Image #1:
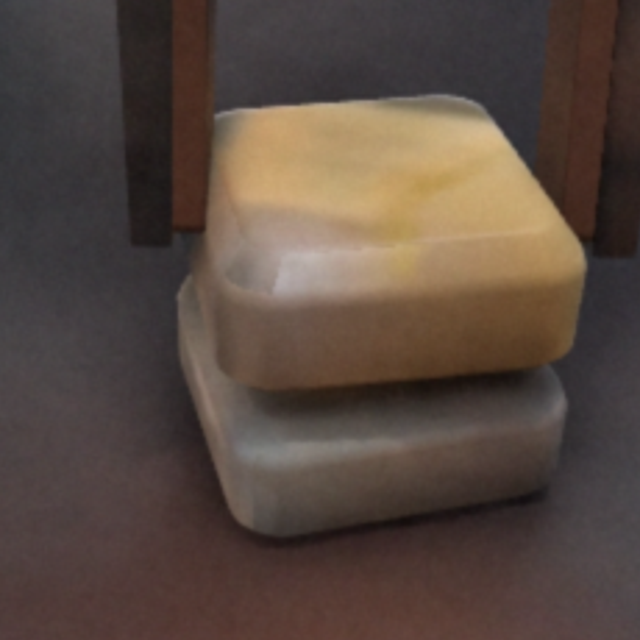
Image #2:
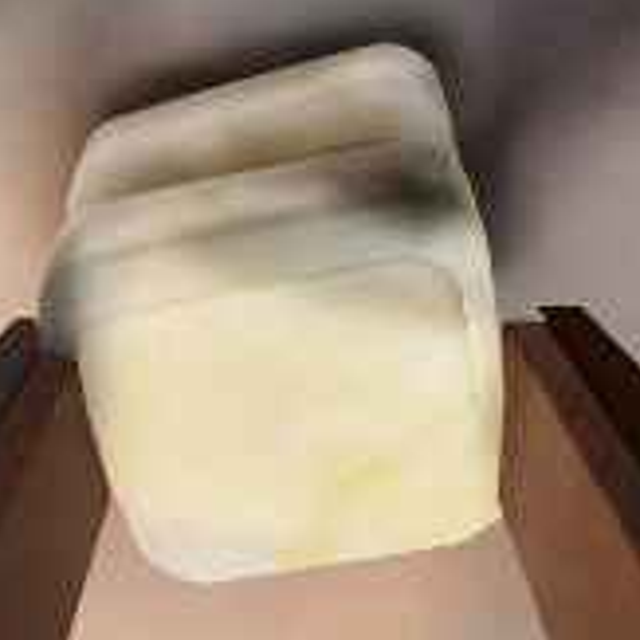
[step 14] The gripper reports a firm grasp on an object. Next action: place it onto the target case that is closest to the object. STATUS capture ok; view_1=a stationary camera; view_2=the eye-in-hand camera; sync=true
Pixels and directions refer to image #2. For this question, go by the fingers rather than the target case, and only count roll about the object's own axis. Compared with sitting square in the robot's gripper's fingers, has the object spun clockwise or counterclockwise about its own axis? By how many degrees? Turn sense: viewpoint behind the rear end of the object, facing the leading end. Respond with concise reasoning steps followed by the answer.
Across its leading end, its midline runs from (106, 375) to (485, 303)
Square in the fingers, that would run from (96, 344) to (486, 336)
So it's rolled about 12° counterclockwise
Answer: 12° counterclockwise

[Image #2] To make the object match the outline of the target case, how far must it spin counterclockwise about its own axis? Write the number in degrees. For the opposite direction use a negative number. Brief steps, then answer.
Across its leading end, its midline runs from (106, 375) to (485, 303)
Matched to the target case, that would run from (110, 385) to (483, 293)
So it's rolled about 4° clockwise
Answer: +4

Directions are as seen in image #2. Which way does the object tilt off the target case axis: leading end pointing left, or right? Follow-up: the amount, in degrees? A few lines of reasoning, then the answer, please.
Leading end at (291, 338)
10 mm back along its center line: (292, 413)
If it were straight, that would be at (291, 418)
The difference has a component of 1.1 px right
At about 12.86 px/mm, that's 1.1 / 12.86 = 0.1 mm
Its rear end leans asin(0.1 / 10) = 1° that way, so its leading end points left
Answer: 1° left

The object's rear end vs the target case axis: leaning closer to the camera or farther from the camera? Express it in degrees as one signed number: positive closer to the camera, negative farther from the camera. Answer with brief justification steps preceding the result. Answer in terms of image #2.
If it were straight, the object would be seen about 38° from end-on
It's seen about 36° from end-on
Its rear end leans 38 - 36 = 2° closer to the camera, so its leading end points farther from the camera
Answer: +2
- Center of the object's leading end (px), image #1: (363, 285)
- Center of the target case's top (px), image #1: (363, 310)
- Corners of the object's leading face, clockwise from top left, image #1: (173, 216), (475, 191), (588, 368), (224, 403)
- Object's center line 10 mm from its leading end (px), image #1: (369, 196)
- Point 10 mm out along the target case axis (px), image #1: (368, 226)
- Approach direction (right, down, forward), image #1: [0.02, 0.79, 0.62]
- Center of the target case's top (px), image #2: (293, 309)
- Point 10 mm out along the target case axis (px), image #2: (293, 383)
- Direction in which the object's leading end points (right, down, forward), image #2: [-0.04, -0.69, 0.72]
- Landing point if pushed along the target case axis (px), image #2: (291, 314)
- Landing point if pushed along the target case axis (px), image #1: (361, 313)

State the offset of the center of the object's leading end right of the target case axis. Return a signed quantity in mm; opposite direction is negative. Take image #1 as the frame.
-0.2
